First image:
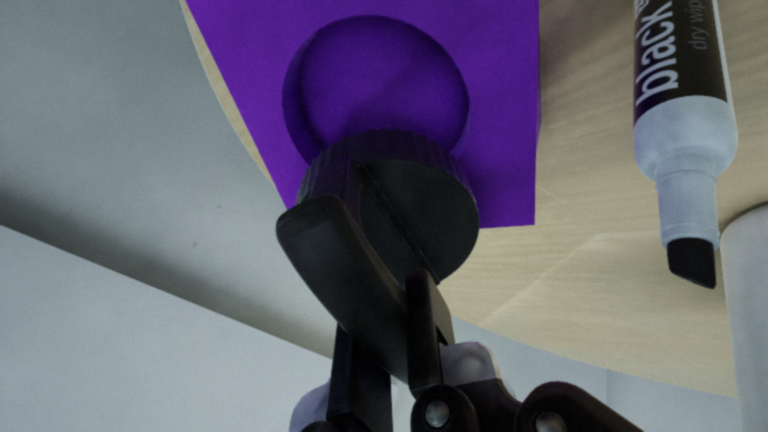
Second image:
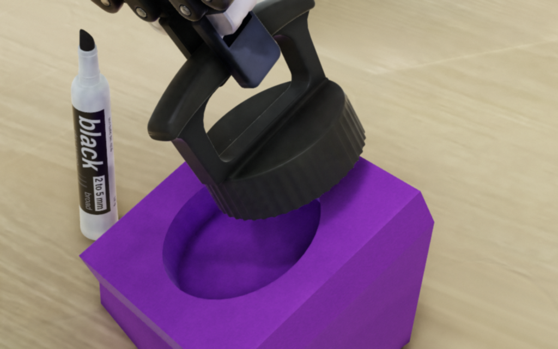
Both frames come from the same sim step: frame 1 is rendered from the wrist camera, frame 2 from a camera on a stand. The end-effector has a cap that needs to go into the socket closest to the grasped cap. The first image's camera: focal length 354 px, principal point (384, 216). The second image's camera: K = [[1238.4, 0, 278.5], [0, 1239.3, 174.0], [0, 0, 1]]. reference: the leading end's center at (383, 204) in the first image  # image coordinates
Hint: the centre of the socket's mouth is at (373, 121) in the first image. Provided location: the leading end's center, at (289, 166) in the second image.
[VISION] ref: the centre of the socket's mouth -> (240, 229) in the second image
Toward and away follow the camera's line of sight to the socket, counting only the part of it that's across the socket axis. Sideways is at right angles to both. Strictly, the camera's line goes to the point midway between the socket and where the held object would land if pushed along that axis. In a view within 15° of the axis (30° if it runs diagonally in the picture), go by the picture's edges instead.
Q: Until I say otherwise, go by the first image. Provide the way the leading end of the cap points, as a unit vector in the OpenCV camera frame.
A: [-0.05, -0.64, 0.77]
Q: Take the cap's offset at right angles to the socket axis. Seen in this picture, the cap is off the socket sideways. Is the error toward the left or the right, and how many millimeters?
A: Toward the right, 15.1 mm
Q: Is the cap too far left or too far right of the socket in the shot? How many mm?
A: Right, 15.1 mm
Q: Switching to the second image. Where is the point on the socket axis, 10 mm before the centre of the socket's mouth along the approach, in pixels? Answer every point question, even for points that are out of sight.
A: (230, 214)
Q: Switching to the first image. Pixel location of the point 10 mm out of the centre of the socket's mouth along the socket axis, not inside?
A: (367, 133)
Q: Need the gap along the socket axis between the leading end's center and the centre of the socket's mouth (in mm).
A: 9.2
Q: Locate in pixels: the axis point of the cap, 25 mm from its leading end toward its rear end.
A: (387, 247)
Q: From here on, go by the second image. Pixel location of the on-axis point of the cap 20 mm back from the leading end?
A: (269, 128)
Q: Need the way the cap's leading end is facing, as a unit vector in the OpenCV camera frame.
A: [0.43, 0.77, 0.48]
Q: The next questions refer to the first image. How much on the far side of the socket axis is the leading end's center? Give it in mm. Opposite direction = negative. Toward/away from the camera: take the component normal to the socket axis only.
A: 28.5
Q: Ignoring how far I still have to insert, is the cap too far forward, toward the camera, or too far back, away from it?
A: It's too far back.
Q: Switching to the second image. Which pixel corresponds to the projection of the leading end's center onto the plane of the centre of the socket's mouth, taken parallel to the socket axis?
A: (297, 180)
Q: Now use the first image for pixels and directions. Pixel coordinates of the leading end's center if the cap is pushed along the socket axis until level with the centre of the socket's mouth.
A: (387, 192)
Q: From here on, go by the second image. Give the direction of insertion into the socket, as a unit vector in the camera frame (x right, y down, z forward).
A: [0.37, 0.65, 0.66]
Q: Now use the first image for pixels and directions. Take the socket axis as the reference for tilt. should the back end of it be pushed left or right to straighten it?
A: left
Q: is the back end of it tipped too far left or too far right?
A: right
